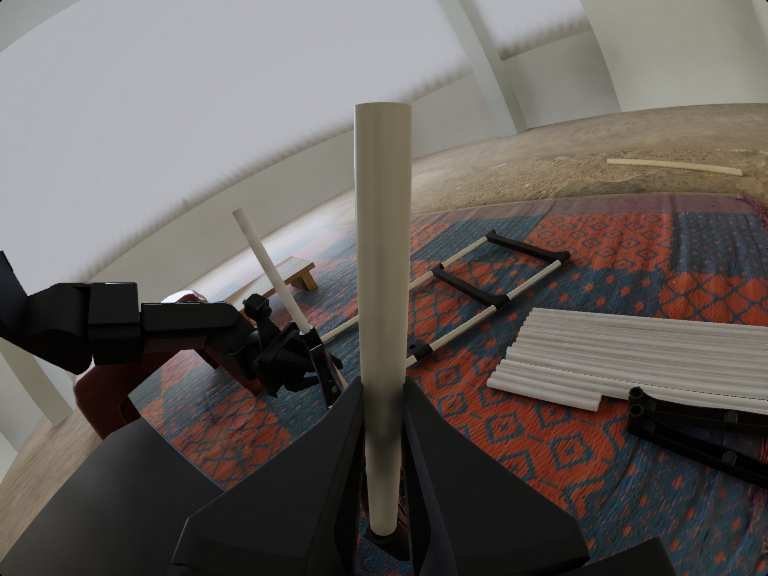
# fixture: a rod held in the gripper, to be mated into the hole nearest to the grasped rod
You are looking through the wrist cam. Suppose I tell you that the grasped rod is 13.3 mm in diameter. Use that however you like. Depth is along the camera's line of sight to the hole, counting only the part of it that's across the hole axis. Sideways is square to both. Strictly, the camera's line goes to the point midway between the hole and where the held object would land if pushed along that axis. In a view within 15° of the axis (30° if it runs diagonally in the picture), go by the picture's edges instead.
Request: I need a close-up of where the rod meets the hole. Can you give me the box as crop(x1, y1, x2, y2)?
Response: crop(280, 426, 430, 576)
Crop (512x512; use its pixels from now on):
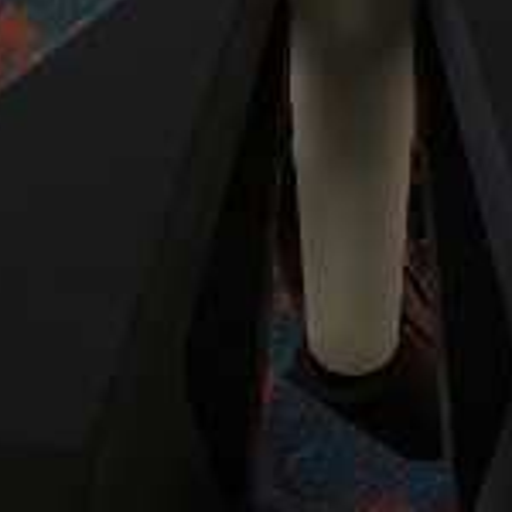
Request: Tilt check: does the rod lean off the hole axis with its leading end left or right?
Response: left
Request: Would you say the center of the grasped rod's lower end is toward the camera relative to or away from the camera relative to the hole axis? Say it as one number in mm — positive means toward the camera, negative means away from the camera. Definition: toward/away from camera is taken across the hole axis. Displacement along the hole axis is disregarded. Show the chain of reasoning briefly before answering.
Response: Leading end at (353, 337), hole at (350, 351)
Gap along the axis ≈ 6.4 mm
Pushed straight in, it lands at (370, 351)
Its miss has a component of 14.6 px toward the camera
Scale that way ≈ 5.26 px/mm
Offset = 14.6 / 5.26 = 2.8 mm
Answer: 2.8
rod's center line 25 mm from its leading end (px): (353, 262)
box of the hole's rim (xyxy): [310, 314, 390, 388]
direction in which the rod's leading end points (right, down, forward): [0.00, 0.92, 0.40]
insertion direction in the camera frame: [0.40, 0.83, 0.38]
